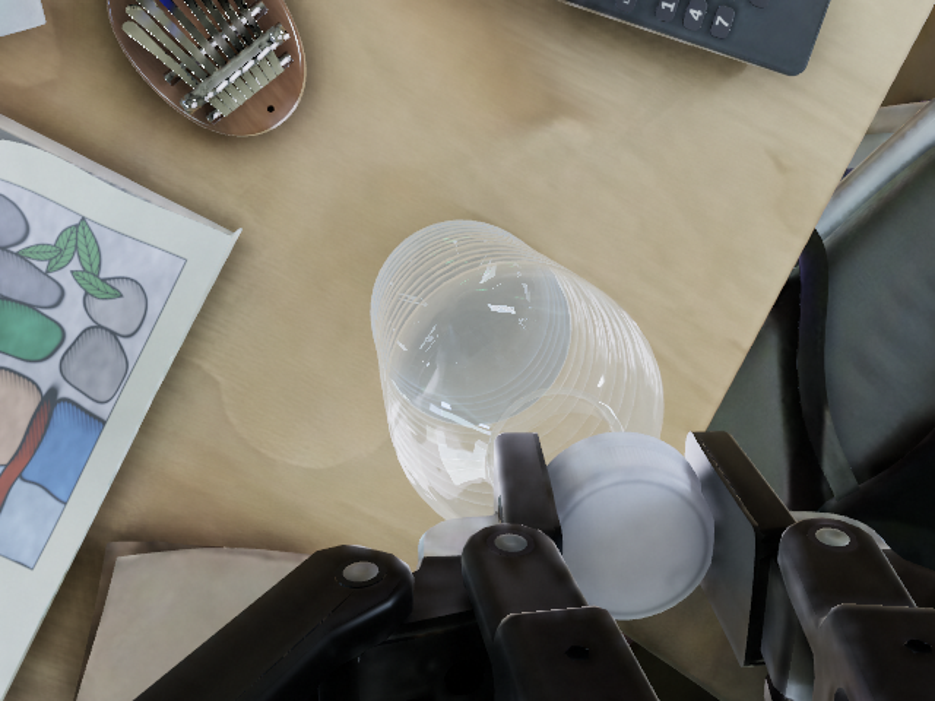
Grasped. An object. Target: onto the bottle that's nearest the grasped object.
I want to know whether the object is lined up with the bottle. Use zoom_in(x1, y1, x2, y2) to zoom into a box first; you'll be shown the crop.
zoom_in(380, 290, 790, 700)
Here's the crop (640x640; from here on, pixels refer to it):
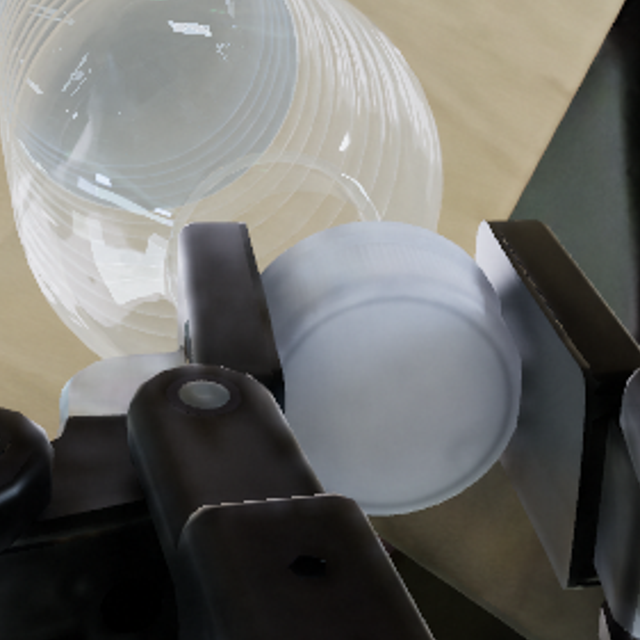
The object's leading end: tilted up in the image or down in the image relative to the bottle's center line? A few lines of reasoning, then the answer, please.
Leading end at (367, 343)
10 mm back along its center line: (384, 394)
If it were straight, that would be at (393, 379)
The difference has a component of 15.0 px down in the image
At about 9.63 px/mm, that's 15.0 / 9.63 = 1.6 mm
Its back end leans asin(1.6 / 10) = 9° that way, so its leading end points up in the image
Final answer: Up
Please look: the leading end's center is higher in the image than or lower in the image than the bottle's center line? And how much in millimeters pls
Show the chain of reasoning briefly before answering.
Leading end at (367, 343), bottle at (278, 263)
Gap along the axis ≈ 29.3 mm
Pushed straight on, it lands at (304, 257)
Its miss has a component of 5.1 px up in the image
Scale that way ≈ 7.87 px/mm
Offset = 5.1 / 7.87 = 0.6 mm
Final answer: Higher, 0.6 mm
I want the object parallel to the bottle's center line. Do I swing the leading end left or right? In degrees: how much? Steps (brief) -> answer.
Leading end at (367, 343)
10 mm back along its center line: (384, 394)
If it were straight, that would be at (393, 379)
The difference has a component of 8.4 px left
At about 9.95 px/mm, that's 8.4 / 9.95 = 0.8 mm
Its back end leans asin(0.8 / 10) = 5° that way, so its leading end points right
Final answer: Left, 5°
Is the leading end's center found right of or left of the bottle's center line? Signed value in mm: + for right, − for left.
3.3
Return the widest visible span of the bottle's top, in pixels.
226 px
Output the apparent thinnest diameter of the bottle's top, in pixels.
211 px
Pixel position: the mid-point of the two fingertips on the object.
(354, 299)
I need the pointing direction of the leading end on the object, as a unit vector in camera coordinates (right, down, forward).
[-0.03, -0.36, 0.93]
